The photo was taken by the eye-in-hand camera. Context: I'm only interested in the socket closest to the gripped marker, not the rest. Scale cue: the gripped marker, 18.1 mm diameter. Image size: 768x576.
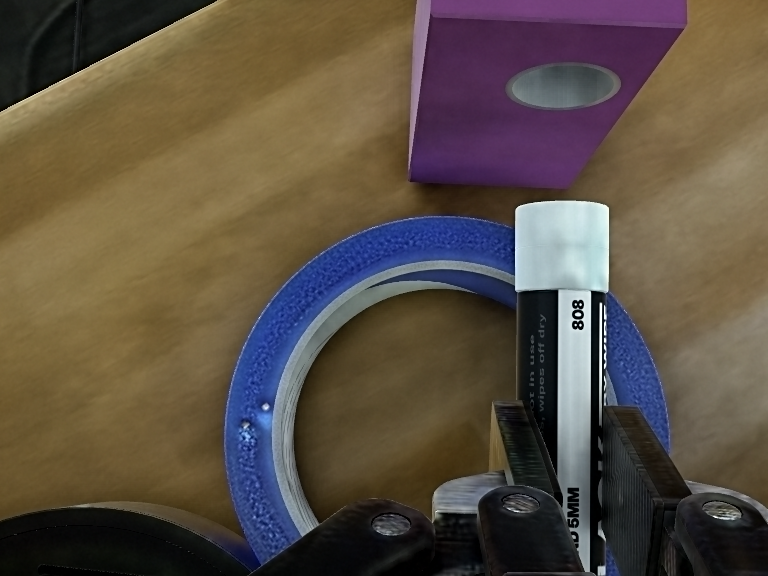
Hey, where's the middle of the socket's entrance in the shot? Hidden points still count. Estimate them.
[562, 87]
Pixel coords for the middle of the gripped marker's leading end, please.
[561, 208]
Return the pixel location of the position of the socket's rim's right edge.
[613, 85]
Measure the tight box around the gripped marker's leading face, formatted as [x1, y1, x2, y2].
[515, 200, 608, 215]
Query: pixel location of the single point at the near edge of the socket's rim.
[562, 65]
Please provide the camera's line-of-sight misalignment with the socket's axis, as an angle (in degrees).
66 deg
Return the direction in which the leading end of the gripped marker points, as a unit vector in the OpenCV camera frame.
[0.02, -1.00, 0.07]
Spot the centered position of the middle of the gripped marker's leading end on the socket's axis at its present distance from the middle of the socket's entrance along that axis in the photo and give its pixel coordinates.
[562, 204]
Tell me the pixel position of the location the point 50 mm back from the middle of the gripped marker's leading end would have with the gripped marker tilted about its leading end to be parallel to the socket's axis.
[561, 465]
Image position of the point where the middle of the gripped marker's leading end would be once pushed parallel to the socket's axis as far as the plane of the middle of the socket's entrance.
[561, 92]
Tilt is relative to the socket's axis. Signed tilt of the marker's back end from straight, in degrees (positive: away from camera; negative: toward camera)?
+7°
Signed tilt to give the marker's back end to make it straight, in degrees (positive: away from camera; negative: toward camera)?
-7°
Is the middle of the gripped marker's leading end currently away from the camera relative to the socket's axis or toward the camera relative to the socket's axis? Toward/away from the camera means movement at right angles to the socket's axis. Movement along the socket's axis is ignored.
Away
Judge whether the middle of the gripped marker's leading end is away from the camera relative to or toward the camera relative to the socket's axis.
Away
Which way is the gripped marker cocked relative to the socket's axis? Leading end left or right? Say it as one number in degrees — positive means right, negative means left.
0
